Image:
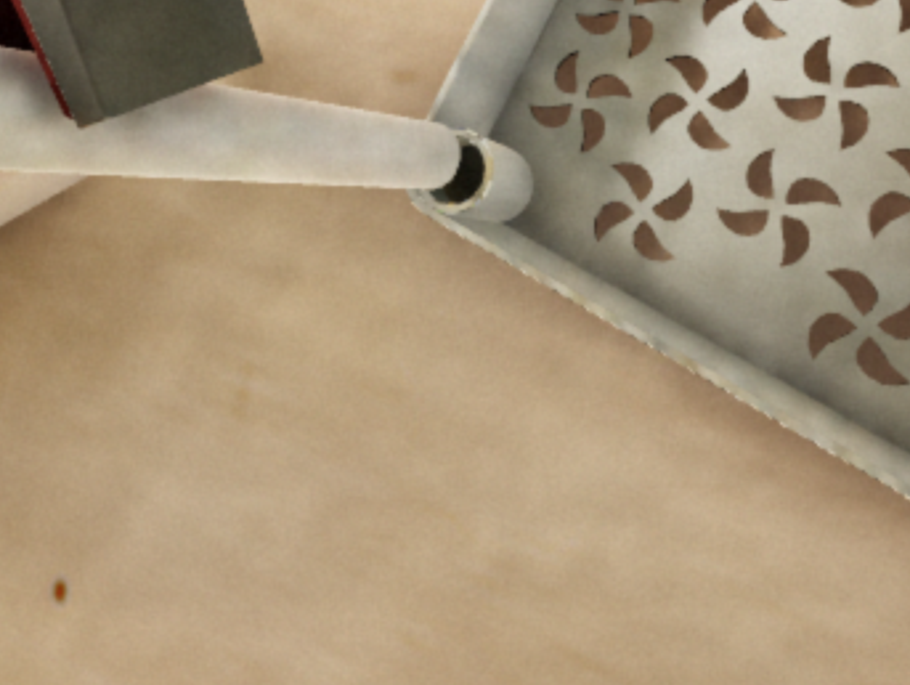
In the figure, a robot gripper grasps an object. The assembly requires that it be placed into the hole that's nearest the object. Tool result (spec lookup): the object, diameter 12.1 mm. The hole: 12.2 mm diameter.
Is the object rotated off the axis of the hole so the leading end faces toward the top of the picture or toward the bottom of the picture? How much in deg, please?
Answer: up, 7 degrees
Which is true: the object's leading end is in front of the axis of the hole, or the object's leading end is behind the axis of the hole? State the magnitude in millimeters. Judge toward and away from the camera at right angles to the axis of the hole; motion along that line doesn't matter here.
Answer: behind, 3 mm
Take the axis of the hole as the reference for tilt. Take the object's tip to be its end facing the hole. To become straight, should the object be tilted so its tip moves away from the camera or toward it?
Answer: It should be tilted so its tip moves away from the camera.
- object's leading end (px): [432, 155]
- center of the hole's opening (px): [452, 170]
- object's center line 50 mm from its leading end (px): [219, 132]
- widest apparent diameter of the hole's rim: 67 px
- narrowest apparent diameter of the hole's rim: 60 px
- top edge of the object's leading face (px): [441, 123]
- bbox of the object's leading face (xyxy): [405, 122, 461, 189]
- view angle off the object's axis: 34 degrees
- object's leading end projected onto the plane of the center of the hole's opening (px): [439, 158]
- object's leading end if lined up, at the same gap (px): [445, 168]
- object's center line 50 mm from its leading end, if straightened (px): [268, 98]
